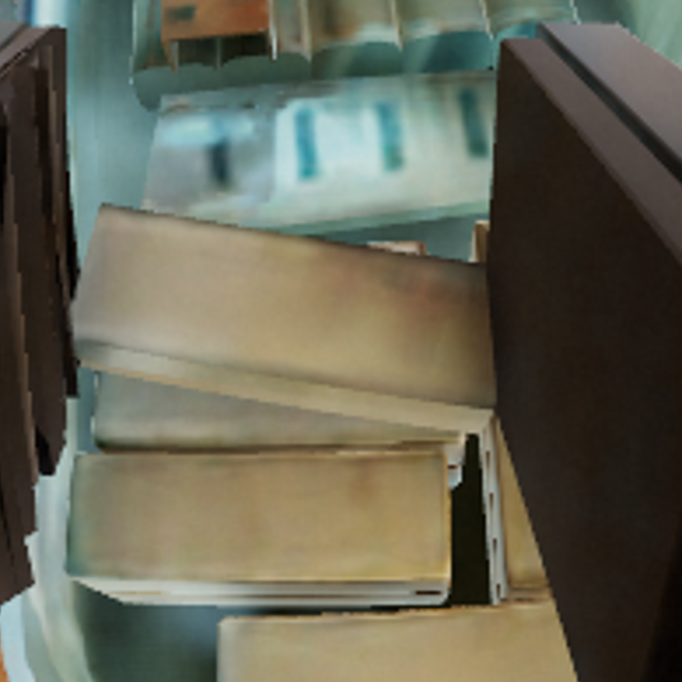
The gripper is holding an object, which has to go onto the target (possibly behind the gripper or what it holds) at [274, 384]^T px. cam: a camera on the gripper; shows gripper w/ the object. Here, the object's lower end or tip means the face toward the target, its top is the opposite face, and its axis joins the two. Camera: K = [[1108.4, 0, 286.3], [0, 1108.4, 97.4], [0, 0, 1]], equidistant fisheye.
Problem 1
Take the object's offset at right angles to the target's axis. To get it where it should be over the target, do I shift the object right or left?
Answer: left
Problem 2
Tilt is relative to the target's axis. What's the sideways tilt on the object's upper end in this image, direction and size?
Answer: Right, 7°
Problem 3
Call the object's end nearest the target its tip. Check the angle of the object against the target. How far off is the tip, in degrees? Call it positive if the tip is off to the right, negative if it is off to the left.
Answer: -7°
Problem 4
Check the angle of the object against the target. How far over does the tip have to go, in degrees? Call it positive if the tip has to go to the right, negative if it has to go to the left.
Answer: +7°
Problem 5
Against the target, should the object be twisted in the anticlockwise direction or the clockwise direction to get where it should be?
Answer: anticlockwise
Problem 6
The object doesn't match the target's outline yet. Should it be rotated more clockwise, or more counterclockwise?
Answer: It should be rotated more counterclockwise.
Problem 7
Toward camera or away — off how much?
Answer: 0.9 mm away from the camera.
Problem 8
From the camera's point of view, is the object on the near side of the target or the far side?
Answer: The far side.
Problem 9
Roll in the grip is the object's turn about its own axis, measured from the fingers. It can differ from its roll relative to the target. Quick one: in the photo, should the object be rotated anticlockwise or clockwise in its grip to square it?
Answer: It should be rotated anticlockwise in its grip.
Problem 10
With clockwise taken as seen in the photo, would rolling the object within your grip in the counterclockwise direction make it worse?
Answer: No
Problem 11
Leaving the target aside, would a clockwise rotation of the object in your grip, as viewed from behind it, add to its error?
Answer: Yes
